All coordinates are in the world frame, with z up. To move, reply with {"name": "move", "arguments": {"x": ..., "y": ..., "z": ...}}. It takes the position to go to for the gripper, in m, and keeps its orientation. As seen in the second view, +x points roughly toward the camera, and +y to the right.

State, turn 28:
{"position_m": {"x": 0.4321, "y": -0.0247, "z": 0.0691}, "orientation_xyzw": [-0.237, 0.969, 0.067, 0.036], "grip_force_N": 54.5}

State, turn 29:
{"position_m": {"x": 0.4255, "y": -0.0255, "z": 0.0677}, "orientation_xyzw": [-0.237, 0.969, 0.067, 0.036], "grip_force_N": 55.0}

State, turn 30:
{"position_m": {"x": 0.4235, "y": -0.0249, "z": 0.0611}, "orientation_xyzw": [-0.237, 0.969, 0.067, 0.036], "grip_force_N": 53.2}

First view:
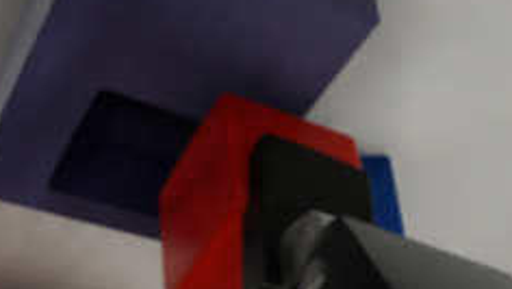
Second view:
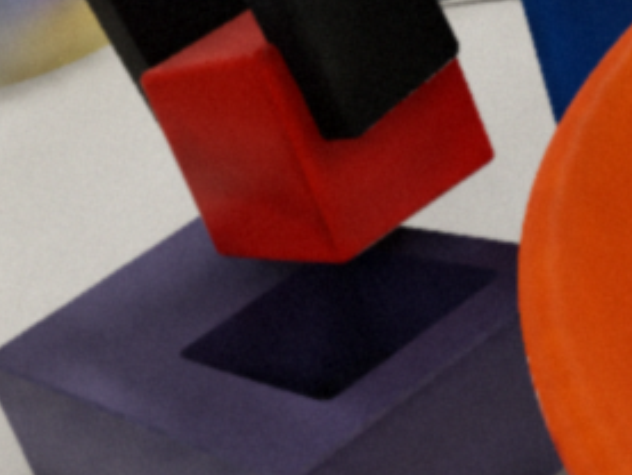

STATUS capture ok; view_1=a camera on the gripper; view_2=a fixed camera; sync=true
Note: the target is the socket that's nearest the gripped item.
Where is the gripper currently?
{"x": 0.4235, "y": -0.0249, "z": 0.0611}

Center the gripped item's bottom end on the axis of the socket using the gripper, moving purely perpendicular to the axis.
{"name": "move", "arguments": {"x": 0.4429, "y": -0.0347, "z": 0.0611}}

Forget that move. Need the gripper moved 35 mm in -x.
{"name": "move", "arguments": {"x": 0.3885, "y": -0.0249, "z": 0.0611}}

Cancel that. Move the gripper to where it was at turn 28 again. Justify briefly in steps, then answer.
Now at {"x": 0.4235, "y": -0.0249, "z": 0.0611}
Move by {"x": 0.0086, "y": 0.0002, "z": 0.0080}
x: 0.4235 + 0.0086 = 0.4321
y: -0.0249 + 0.0002 = -0.0247
z: 0.0611 + 0.0080 = 0.0691
Final answer: {"name": "move", "arguments": {"x": 0.4321, "y": -0.0247, "z": 0.0691}}
